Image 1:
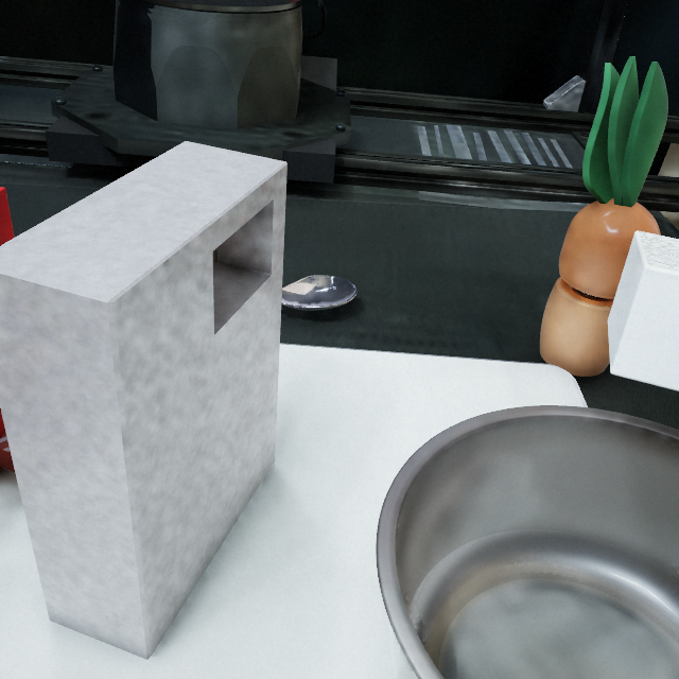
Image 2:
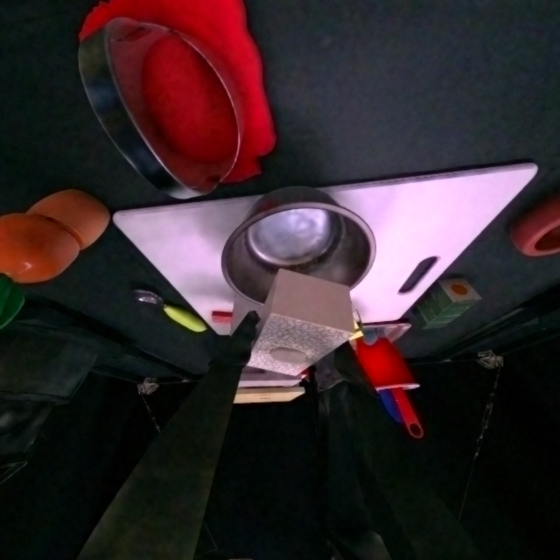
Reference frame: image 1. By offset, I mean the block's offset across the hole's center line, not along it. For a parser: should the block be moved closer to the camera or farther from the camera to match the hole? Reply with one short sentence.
It should be moved farther from the camera.
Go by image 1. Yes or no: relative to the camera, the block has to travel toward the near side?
No
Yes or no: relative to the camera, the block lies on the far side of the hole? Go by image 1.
No
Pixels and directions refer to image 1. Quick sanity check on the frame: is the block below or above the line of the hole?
Above
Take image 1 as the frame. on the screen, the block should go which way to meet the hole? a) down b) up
a
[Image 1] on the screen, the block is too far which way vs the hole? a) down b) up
b
